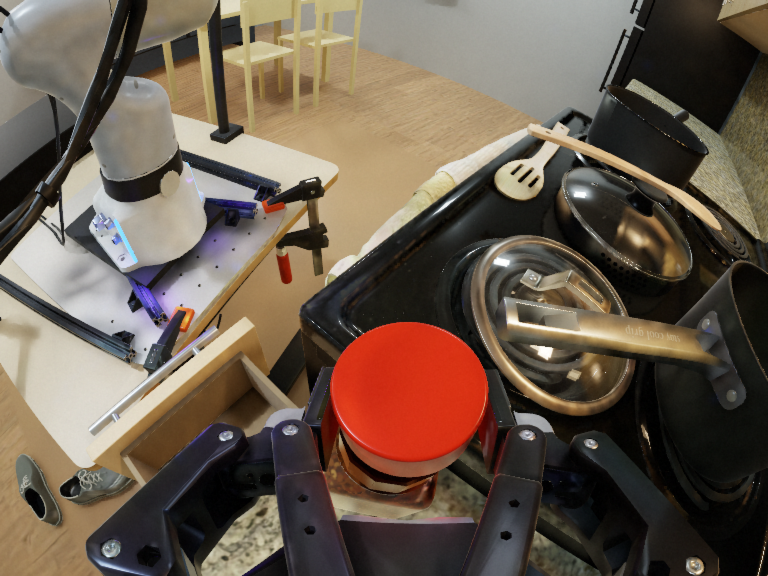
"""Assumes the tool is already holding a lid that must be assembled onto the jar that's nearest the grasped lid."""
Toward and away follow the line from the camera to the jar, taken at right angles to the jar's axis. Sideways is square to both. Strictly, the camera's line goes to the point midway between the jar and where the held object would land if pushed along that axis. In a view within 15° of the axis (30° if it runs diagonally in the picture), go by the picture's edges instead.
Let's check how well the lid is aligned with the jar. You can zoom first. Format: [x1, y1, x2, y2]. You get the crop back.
[290, 330, 520, 560]
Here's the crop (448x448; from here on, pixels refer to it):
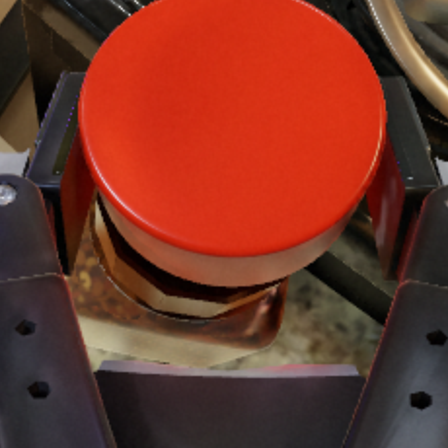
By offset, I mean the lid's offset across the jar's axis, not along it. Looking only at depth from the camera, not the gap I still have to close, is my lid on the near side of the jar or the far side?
It's on the far side.
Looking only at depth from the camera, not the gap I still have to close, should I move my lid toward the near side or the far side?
Toward the near side.
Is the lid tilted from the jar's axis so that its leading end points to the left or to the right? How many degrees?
right, 9°
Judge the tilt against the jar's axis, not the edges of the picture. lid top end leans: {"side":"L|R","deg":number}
{"side":"L","deg":9}
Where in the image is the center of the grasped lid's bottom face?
[229, 162]
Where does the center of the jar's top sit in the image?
[212, 192]
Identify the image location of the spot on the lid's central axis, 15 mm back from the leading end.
[231, 136]
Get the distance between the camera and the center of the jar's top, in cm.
15.8 cm
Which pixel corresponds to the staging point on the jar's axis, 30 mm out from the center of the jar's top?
[238, 145]
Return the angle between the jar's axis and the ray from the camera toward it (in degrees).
19°
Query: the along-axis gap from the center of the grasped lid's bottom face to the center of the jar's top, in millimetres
6.5 mm
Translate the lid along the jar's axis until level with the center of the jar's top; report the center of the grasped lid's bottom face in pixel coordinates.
[224, 172]
